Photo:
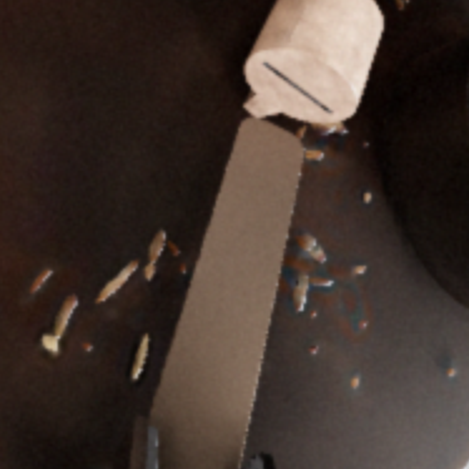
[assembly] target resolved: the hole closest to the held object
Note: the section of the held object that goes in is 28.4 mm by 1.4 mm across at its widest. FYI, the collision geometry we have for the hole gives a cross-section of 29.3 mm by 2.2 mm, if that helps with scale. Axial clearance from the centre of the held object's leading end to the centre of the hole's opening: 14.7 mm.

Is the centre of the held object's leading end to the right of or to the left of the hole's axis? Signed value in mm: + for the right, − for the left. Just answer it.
-2.4
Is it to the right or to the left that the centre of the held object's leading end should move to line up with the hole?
right
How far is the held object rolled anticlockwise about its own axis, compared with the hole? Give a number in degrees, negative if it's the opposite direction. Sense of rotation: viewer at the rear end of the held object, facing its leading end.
5
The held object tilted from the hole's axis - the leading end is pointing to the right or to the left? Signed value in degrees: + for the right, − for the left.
-8
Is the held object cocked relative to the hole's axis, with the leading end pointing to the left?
yes
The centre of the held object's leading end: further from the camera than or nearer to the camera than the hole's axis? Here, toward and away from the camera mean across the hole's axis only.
further
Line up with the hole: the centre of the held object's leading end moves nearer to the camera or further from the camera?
nearer
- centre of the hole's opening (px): (298, 88)
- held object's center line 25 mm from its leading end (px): (260, 186)
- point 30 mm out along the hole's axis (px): (271, 154)
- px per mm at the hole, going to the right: 2.6
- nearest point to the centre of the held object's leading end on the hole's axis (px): (285, 119)
